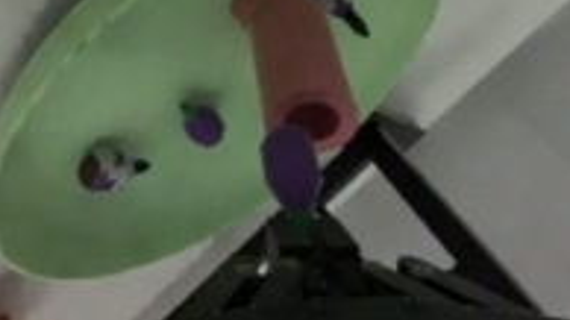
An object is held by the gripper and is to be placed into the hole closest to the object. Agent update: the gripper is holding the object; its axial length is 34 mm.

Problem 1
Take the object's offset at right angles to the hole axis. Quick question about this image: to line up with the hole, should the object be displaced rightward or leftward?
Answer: It should be displaced rightward.
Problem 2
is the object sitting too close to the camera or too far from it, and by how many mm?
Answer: too close to the camera, 9.4 mm
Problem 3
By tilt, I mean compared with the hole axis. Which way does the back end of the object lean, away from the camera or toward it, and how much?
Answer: Away from the camera, 7 degrees.
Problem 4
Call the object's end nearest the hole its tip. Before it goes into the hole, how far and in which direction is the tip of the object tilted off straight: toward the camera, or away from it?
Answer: 7° toward the camera
